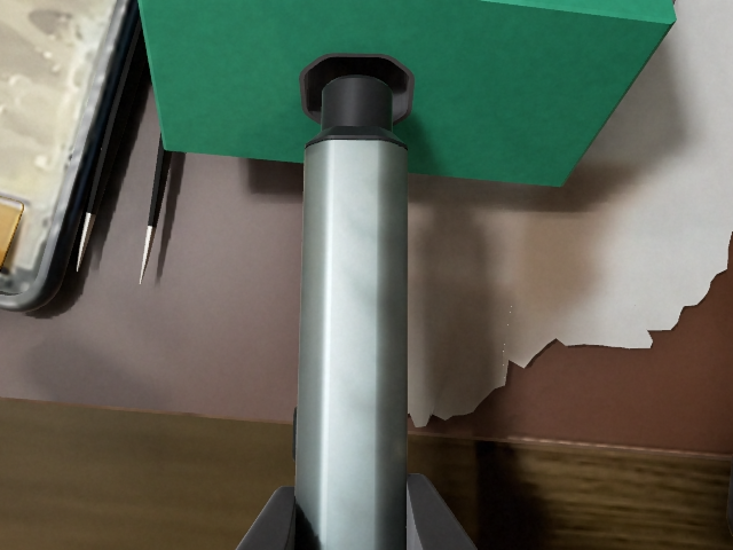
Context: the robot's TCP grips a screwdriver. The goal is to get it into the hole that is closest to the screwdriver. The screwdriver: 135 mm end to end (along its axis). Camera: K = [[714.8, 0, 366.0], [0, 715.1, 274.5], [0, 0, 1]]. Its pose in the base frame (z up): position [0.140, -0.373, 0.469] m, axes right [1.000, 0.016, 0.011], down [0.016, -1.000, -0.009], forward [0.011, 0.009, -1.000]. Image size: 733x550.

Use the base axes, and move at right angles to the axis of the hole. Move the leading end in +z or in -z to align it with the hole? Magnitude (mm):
-z, 4.8 mm

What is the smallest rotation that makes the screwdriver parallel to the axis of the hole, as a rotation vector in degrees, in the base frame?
[-17, 0, 0]

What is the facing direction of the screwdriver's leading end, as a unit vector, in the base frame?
[0.00, 0.99, -0.17]

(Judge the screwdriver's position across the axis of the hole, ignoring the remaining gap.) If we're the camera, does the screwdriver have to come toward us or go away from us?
away from us

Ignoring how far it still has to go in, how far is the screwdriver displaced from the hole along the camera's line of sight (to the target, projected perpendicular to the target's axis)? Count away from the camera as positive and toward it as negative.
-5.4 mm

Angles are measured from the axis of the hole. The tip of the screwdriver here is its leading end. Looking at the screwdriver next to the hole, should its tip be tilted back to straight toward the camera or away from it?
Its tip should be tilted back away from the camera.

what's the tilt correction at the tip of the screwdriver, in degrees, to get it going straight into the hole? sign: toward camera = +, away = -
-17°

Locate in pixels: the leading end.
[357, 87]

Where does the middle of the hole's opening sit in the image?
[356, 94]

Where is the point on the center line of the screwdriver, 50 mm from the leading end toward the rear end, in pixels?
[352, 392]

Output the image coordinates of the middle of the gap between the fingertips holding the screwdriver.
[350, 509]

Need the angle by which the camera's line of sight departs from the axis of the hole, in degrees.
49°

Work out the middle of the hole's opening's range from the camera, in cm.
12.9 cm

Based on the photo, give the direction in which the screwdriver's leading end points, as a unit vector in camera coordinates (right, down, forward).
[0.01, -0.98, 0.18]

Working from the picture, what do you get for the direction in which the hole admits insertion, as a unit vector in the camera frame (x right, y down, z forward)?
[0.01, -0.89, 0.46]

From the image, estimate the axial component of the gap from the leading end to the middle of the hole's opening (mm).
3.3 mm

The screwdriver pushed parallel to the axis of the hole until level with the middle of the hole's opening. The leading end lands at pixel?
[357, 72]

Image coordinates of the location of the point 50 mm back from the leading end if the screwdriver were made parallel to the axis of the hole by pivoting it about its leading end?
[351, 374]

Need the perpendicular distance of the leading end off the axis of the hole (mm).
5.4 mm
